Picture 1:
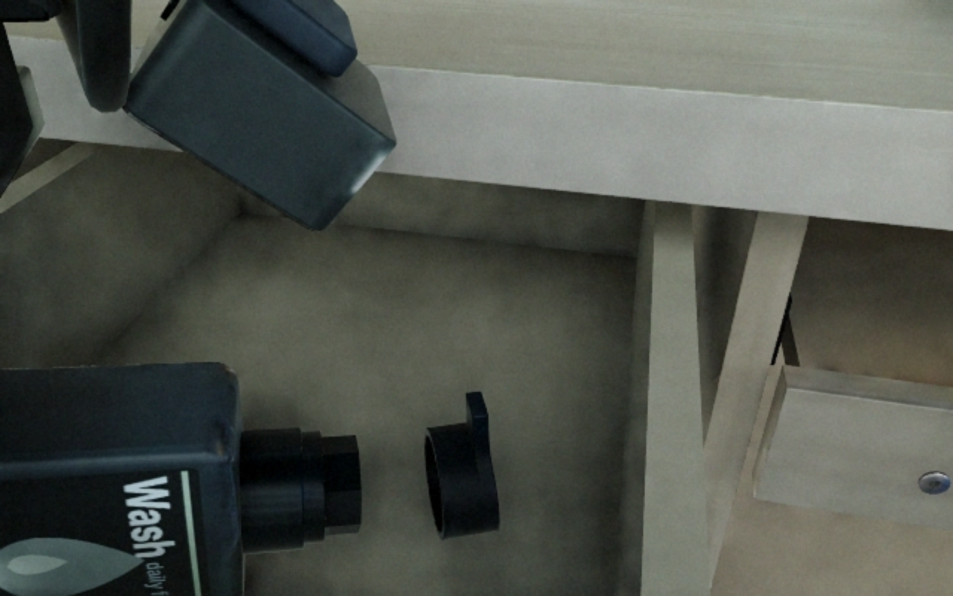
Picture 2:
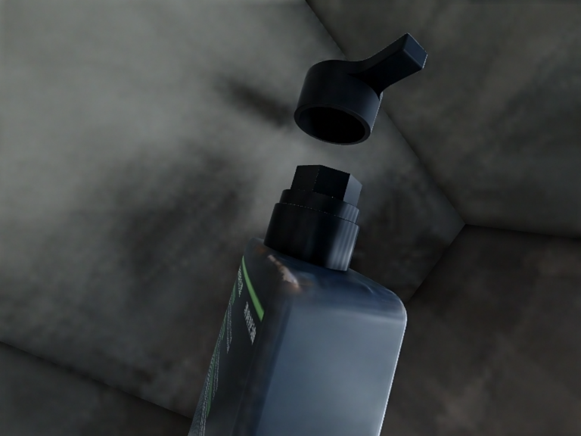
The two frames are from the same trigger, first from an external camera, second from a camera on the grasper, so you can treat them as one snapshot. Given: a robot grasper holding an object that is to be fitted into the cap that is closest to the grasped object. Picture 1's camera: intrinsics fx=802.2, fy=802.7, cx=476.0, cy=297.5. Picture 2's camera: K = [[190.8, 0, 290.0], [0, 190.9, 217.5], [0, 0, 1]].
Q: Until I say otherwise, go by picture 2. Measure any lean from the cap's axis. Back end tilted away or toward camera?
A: toward
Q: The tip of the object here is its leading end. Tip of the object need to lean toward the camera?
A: Yes
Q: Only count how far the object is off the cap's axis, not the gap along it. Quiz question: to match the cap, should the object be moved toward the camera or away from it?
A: Away from it
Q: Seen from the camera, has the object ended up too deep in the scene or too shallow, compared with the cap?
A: Too shallow
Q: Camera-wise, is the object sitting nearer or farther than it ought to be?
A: nearer
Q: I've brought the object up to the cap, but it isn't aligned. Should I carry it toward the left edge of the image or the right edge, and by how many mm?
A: The left edge, 4 mm
